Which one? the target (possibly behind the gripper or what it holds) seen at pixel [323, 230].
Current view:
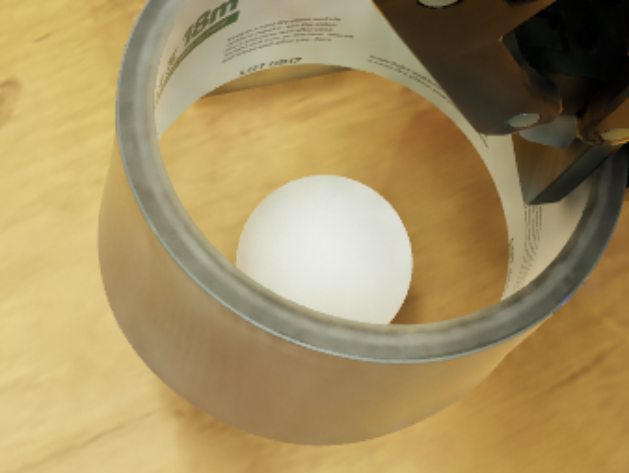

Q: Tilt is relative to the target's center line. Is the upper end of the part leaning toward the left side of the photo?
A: No
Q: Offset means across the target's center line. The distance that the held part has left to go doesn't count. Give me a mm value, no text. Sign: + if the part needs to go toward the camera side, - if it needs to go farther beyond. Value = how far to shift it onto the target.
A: -4.6
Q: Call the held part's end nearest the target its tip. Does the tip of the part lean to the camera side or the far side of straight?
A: It leans to the camera side, by 3°.
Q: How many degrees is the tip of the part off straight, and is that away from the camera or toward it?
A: 3°, toward the camera
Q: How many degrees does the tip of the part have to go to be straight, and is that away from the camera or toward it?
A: 3°, away from the camera
